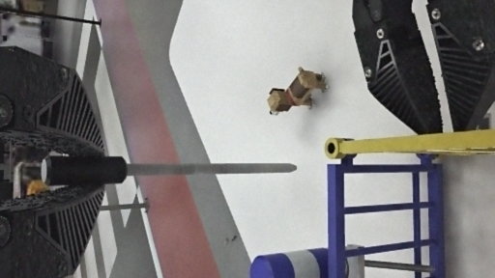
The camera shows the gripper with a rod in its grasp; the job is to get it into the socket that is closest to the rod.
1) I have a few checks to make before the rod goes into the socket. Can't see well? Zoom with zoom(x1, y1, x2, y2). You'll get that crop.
zoom(230, 110, 350, 230)
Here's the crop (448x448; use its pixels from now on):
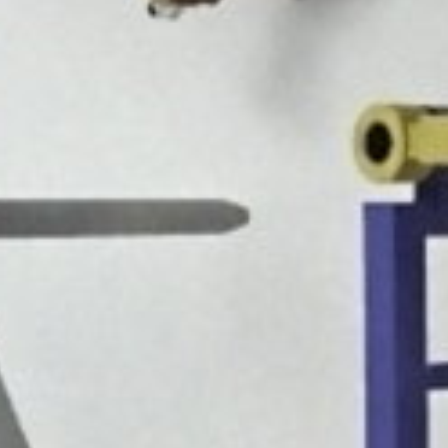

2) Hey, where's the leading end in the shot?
(243, 216)

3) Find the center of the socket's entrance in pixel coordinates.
(377, 142)

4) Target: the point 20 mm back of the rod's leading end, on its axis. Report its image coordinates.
(150, 217)

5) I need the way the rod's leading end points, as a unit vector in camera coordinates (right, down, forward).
[0.80, 0.03, 0.60]

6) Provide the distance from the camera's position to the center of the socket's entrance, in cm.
29.2 cm

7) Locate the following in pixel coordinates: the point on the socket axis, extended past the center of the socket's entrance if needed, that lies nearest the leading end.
(251, 140)

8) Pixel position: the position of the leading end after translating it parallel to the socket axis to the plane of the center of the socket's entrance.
(369, 215)

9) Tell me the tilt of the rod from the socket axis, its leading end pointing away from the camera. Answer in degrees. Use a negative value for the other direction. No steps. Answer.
6.4

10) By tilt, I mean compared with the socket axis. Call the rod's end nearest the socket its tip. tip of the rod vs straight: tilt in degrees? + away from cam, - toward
+6.4°

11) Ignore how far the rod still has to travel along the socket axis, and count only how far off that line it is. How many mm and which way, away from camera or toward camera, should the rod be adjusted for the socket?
2.2 mm toward the camera.

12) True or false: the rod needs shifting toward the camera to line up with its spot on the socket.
True
